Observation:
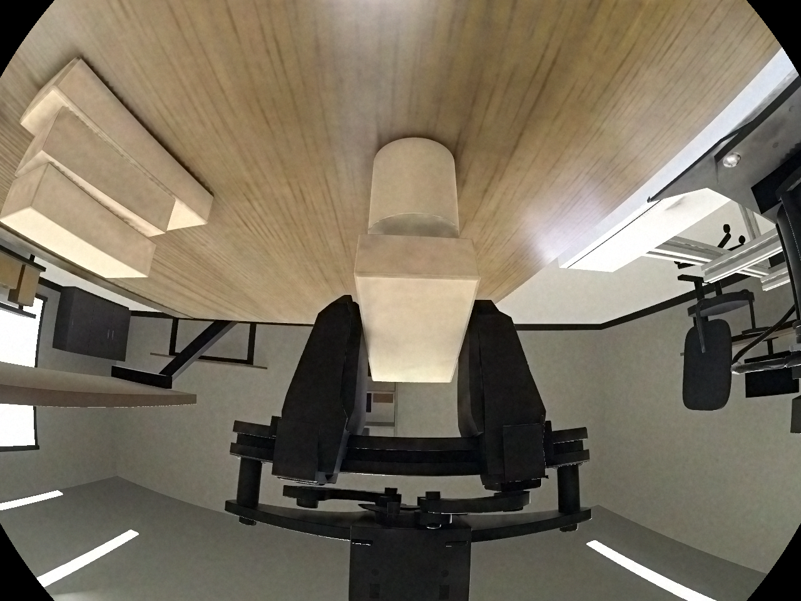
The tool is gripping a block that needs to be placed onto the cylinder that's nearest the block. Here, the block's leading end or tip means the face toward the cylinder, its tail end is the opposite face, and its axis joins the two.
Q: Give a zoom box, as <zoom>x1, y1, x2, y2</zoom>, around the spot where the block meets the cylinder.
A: <zoom>310, 160, 550, 400</zoom>
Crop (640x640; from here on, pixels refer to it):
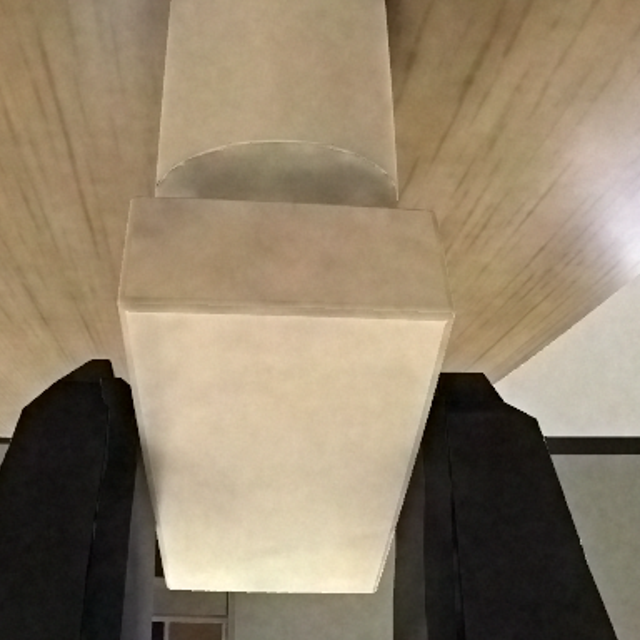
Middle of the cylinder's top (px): (276, 204)
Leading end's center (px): (278, 388)
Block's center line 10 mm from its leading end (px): (277, 456)
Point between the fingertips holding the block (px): (278, 407)
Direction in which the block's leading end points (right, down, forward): [0.03, -0.79, 0.62]
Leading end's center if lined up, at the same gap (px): (275, 366)
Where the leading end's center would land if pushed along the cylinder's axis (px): (278, 238)
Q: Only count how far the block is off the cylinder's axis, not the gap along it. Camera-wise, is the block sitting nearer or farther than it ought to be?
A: farther
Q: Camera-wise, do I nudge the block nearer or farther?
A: nearer
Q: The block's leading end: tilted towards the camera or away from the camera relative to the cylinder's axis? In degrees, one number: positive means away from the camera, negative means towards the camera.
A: 23
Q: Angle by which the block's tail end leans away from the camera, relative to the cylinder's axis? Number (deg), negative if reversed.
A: -23
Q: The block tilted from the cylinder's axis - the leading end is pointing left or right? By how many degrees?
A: 0 degrees
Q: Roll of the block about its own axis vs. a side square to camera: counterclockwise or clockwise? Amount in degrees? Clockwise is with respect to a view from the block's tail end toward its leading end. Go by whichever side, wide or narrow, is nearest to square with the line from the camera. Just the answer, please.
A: 1 degree clockwise
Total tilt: 23 degrees
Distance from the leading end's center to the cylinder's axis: 10 mm
